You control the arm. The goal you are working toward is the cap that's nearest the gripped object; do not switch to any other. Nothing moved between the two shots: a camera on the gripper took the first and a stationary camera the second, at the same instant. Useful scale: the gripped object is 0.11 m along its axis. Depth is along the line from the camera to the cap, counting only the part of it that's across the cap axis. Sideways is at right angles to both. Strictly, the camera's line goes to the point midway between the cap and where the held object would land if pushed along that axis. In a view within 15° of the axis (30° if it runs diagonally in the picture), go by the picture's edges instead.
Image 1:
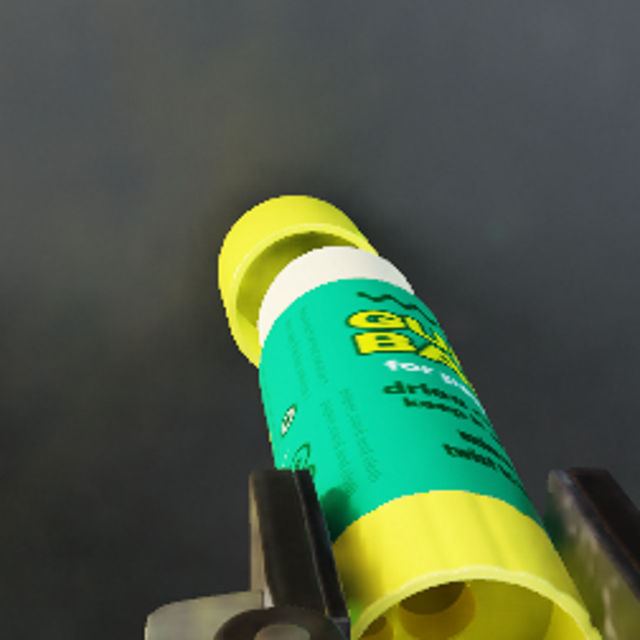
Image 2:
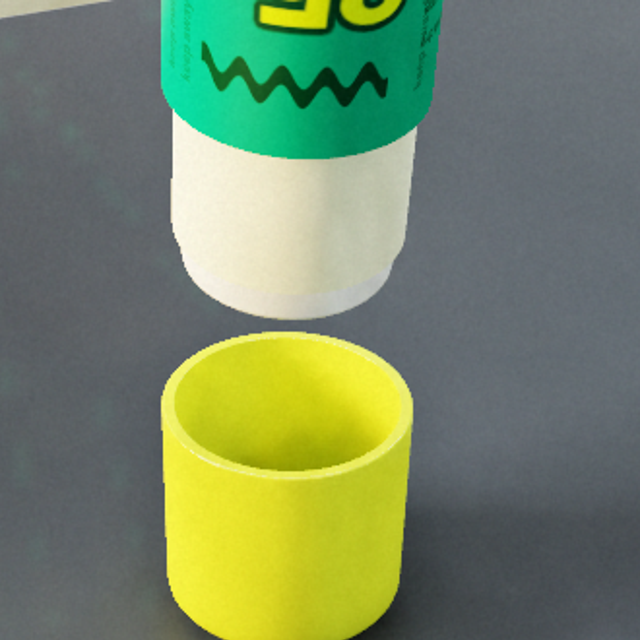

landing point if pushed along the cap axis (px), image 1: (320, 287)
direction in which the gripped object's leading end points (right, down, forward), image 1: [-0.07, -0.38, 0.92]
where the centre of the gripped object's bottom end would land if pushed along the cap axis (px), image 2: (284, 383)

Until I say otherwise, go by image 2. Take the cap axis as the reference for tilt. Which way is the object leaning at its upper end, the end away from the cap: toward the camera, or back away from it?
Toward the camera

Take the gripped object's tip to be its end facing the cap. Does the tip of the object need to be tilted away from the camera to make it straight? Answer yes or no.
no
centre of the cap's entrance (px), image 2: (287, 402)
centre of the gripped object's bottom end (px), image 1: (335, 313)
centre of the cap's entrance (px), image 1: (310, 305)
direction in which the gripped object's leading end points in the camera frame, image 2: [-0.06, 0.70, 0.71]

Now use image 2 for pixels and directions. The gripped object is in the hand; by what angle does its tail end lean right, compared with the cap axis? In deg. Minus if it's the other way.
2

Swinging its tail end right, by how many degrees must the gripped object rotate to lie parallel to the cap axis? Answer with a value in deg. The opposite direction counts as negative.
-2
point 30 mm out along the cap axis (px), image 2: (292, 185)
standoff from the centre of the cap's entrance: 18 mm
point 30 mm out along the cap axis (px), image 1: (334, 353)
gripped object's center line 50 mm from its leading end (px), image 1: (378, 439)

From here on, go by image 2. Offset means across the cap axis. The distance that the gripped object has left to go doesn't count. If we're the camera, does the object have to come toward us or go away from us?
toward us
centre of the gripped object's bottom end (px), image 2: (287, 257)
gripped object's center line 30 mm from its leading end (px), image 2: (300, 29)
